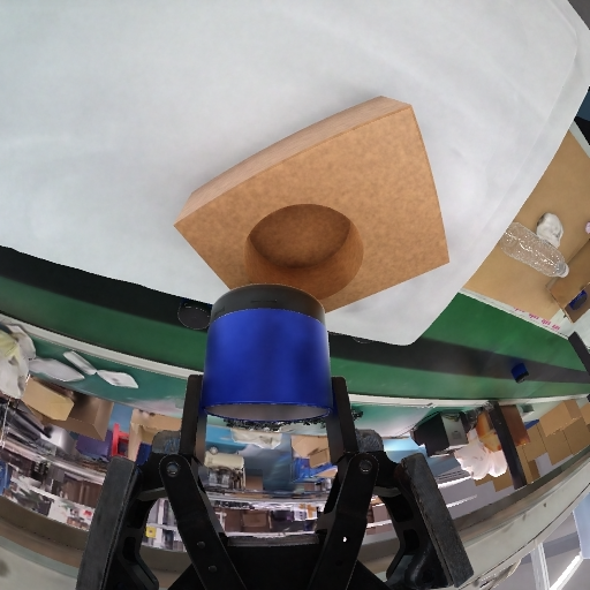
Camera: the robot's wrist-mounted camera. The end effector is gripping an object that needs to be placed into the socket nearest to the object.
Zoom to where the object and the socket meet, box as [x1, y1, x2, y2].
[70, 200, 430, 560]
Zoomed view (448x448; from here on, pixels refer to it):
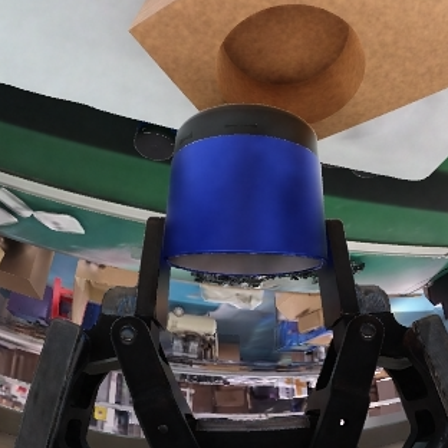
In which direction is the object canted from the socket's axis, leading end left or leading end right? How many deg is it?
2° right
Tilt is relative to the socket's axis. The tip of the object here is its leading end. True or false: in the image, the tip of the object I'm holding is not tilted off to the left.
True
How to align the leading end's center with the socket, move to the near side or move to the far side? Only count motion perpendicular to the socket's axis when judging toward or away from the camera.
near side
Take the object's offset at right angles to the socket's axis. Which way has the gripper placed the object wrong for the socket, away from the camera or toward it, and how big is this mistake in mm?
Away from the camera, 21.0 mm.
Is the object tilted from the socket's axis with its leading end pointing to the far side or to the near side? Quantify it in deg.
15° to the near side
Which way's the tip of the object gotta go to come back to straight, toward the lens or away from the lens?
Away
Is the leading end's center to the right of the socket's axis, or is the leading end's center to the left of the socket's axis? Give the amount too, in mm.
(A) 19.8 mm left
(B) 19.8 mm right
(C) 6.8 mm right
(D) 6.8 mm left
A
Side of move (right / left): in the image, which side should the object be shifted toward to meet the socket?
Right
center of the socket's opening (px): [291, 73]
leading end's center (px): [246, 136]
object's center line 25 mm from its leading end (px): [245, 192]
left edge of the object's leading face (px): [184, 137]
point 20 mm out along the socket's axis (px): [295, 105]
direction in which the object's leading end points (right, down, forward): [-0.03, -0.85, 0.53]
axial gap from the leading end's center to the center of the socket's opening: 13.6 mm
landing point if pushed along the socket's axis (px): [246, 114]
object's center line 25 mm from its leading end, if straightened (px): [246, 184]
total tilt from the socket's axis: 15°
